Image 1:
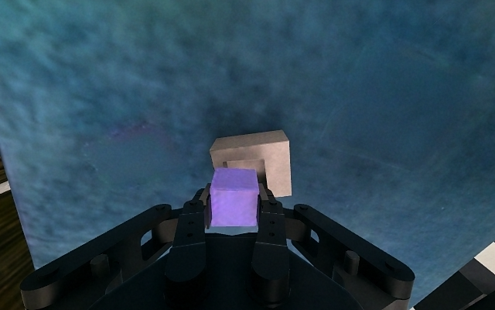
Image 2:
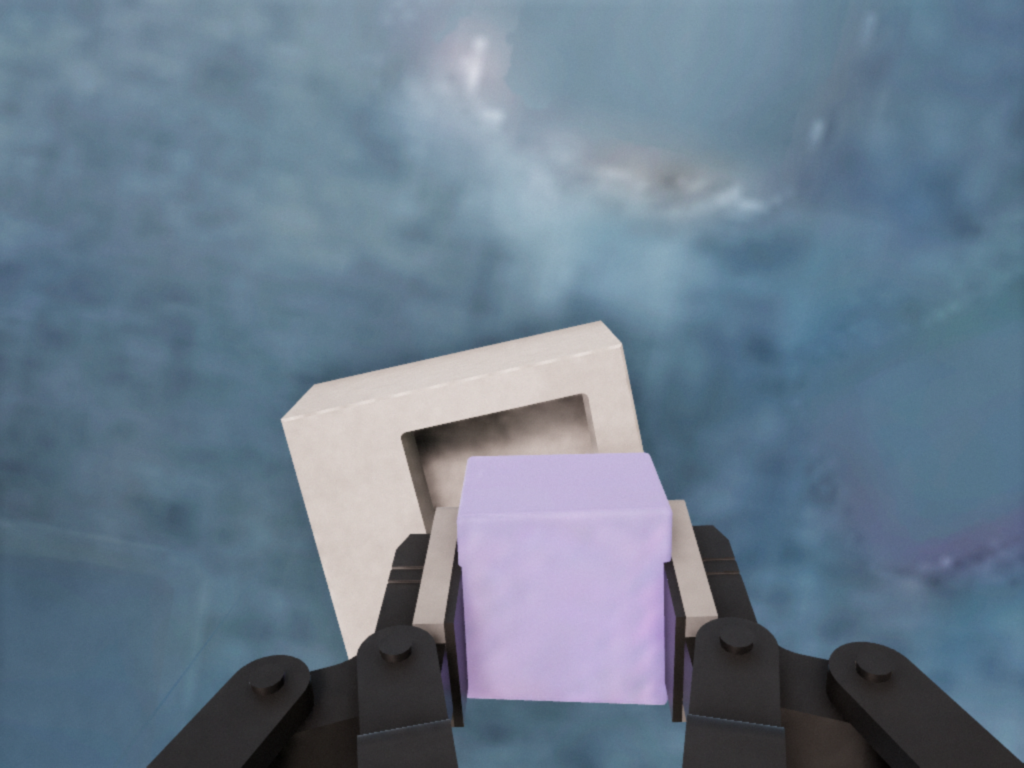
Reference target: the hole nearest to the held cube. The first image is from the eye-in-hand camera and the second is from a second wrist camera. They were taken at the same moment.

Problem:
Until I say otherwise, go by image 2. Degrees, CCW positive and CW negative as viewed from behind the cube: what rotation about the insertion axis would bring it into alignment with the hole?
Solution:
10°
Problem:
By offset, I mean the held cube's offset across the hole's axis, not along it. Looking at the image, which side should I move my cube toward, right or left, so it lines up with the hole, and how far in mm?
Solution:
Left, 9.2 mm
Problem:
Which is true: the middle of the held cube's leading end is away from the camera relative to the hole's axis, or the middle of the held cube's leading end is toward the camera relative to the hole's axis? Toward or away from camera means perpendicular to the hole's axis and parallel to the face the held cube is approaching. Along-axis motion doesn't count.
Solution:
Away
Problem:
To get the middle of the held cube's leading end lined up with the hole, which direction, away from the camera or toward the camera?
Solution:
Toward
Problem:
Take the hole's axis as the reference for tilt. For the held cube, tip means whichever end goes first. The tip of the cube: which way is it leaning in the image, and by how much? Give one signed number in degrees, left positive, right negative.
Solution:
-4°
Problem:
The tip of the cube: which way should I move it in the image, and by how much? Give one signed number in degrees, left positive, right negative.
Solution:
4°
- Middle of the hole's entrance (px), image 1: (245,177)
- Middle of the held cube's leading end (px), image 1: (235,184)
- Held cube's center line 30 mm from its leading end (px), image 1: (234,205)
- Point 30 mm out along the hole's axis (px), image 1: (244,194)
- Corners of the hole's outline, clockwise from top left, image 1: (221,162), (264,157), (268,191), (229,195)
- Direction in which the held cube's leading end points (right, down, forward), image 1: [-0.04, -0.40, 0.91]
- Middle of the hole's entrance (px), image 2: (513,499)
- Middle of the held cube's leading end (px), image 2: (560,535)
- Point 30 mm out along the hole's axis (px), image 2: (516,549)
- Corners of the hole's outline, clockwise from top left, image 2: (399,433), (586,392), (622,562), (442,600)
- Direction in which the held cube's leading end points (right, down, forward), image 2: [0.04, -0.20, 0.98]
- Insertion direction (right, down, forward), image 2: [-0.02, -0.20, 0.98]
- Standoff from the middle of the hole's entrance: 17.3 mm
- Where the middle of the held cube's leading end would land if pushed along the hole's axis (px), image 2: (554,507)
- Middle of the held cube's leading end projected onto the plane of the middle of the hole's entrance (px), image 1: (236,174)
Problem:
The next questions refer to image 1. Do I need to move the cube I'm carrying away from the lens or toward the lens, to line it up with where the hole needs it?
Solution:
I need to move it away from the lens.
